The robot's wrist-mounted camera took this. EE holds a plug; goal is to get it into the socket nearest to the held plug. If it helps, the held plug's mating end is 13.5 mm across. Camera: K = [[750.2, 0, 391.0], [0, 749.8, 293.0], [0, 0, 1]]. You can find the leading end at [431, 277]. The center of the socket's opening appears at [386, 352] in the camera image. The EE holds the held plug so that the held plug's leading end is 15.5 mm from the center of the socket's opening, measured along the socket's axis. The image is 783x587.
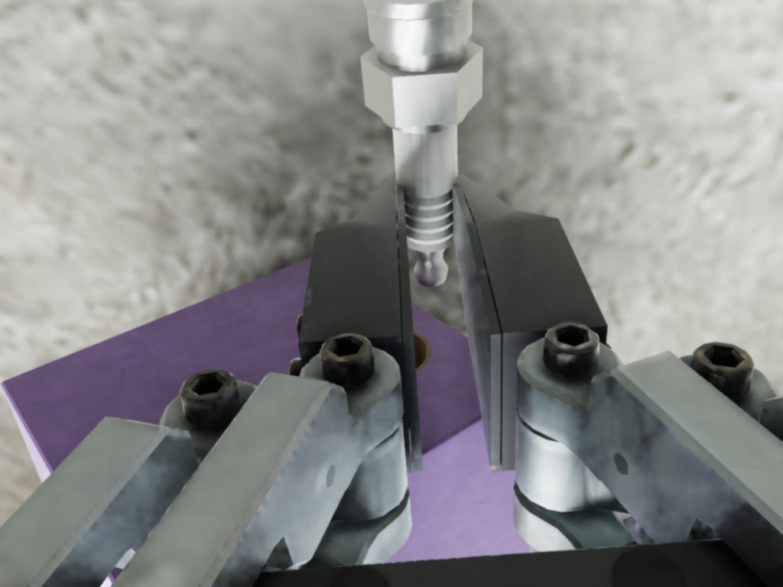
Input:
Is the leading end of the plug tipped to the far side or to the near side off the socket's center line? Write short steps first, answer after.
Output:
If it were straight, the plug would be seen about 59° from end-on
It's seen about 50° from end-on
Its rear end leans 59 - 50 = 9° to the near side, so its leading end points to the far side
Answer: Far side
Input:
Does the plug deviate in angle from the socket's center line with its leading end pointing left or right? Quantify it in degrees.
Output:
Right, 1 degree
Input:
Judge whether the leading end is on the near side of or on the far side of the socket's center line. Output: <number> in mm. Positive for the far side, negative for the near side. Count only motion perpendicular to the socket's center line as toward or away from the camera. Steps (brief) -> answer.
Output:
Leading end at [431, 277], socket at [386, 352]
Gap along the axis ≈ 15.5 mm
Pushed straight in, it lands at [433, 344]
Its miss has a component of 6.0 px to the far side
Scale that way ≈ 2.97 px/mm
Offset = 6.0 / 2.97 = 2.0 mm
Answer: 2.0
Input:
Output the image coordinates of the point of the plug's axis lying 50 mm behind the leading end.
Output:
[419, 12]
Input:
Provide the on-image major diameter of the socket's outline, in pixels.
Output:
82 px
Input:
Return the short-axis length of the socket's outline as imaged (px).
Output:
48 px
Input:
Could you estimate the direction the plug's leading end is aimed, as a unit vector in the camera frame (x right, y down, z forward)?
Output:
[0.07, 0.76, 0.65]
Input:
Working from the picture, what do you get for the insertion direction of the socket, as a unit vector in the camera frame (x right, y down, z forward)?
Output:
[0.05, 0.85, 0.53]
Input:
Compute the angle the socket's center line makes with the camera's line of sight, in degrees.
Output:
54 degrees
